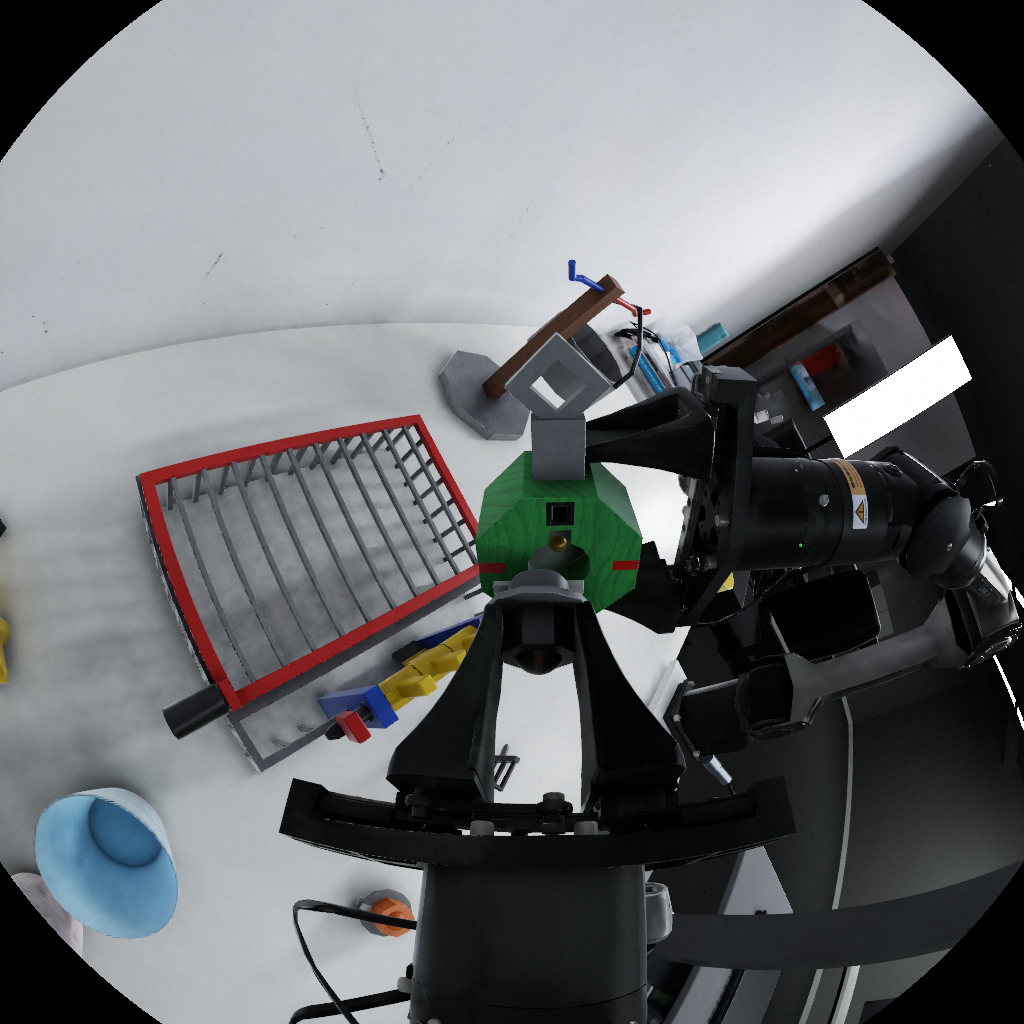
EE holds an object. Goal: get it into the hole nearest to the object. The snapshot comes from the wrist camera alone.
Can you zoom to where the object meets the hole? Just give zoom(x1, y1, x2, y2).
zoom(420, 470, 640, 690)
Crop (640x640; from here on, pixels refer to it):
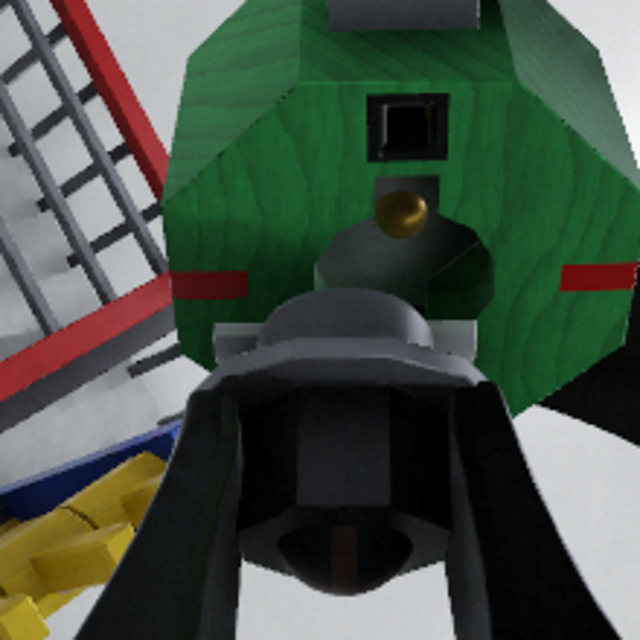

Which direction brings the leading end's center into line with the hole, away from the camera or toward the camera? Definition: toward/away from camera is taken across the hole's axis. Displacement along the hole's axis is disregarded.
toward

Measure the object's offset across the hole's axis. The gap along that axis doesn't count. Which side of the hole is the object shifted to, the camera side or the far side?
The far side, 2 mm.

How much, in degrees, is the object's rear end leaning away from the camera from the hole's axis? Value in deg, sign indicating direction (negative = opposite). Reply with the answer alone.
+15

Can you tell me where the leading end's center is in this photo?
x=344, y=328

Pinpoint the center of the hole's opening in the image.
x=405, y=281

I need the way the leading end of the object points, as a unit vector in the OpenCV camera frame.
[0.03, -0.76, 0.65]

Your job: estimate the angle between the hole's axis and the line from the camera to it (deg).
42°

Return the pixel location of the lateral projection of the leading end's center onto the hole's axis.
x=408, y=315

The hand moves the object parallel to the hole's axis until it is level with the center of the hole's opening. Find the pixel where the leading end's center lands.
x=344, y=294

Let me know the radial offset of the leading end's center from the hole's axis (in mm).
9 mm
